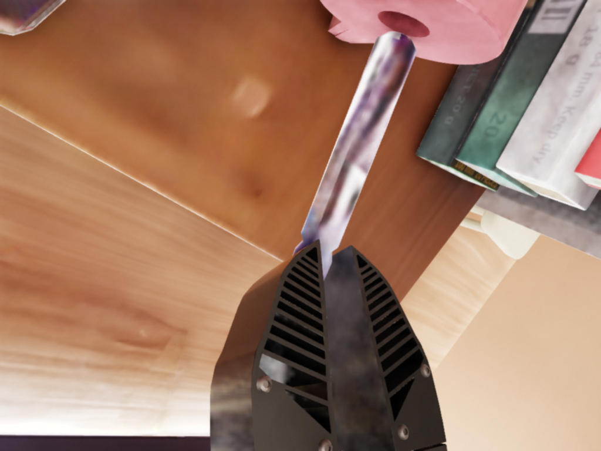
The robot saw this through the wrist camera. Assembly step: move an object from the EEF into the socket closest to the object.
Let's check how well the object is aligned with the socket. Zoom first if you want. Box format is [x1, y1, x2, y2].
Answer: [260, 0, 500, 240]
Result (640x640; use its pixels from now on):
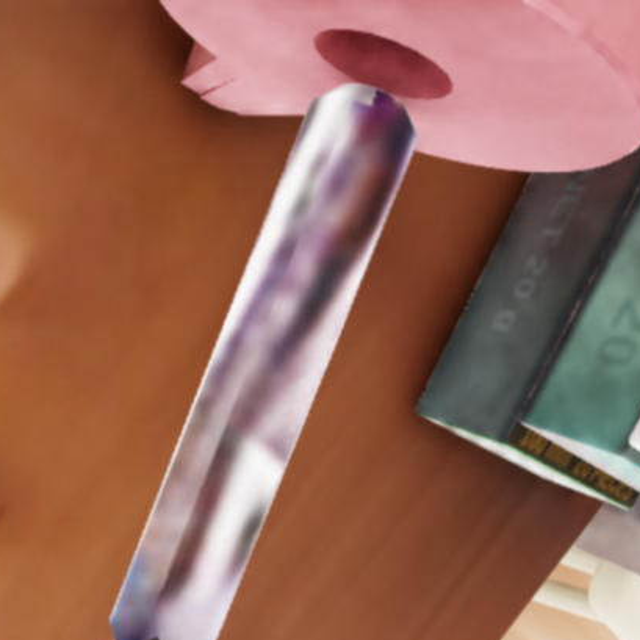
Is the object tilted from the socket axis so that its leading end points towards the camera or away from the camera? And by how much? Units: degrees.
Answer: 0.4° away
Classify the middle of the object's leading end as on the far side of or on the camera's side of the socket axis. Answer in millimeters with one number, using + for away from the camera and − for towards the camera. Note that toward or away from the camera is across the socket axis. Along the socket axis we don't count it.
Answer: 5.4
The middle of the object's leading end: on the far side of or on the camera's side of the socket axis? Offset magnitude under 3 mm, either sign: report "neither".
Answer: far side
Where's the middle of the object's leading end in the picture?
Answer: (372, 98)
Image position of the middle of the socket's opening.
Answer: (382, 65)
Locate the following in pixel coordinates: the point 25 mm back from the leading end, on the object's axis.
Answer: (287, 314)
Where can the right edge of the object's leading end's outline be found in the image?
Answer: (418, 115)
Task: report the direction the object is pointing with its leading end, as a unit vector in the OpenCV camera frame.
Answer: [0.34, -0.91, -0.25]
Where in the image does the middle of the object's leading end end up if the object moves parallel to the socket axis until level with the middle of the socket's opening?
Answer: (379, 82)
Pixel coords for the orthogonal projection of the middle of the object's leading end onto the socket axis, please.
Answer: (375, 83)
